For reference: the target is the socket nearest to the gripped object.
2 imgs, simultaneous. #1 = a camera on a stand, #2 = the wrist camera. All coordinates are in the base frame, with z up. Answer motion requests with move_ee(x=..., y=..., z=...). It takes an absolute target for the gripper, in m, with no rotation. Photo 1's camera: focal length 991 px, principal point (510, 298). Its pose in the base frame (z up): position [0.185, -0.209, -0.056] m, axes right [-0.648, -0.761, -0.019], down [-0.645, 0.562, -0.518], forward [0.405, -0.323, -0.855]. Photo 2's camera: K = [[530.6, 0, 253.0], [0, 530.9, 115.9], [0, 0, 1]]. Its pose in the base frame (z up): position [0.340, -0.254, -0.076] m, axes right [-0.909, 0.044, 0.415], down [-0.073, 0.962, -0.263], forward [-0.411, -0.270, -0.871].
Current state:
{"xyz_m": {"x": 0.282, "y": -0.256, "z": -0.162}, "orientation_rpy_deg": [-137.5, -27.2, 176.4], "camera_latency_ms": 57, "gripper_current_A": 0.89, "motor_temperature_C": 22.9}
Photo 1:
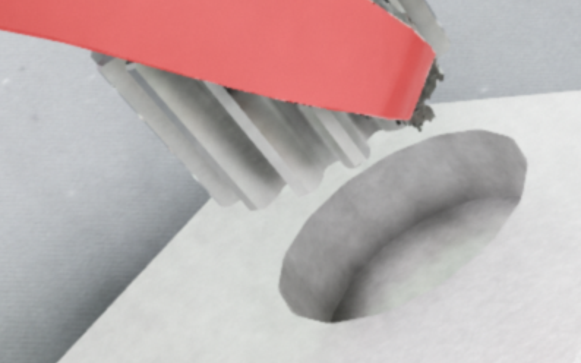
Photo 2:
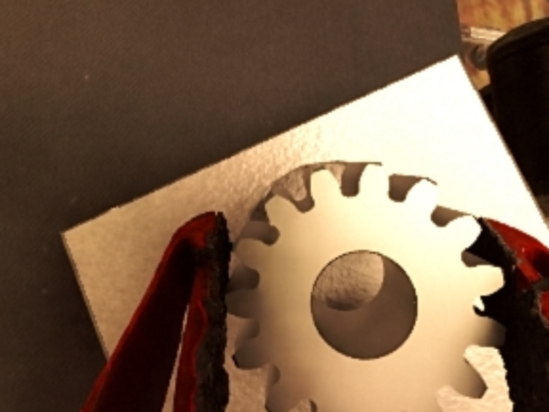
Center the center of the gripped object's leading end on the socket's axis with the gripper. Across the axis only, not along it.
move_ee(x=0.282, y=-0.256, z=-0.162)
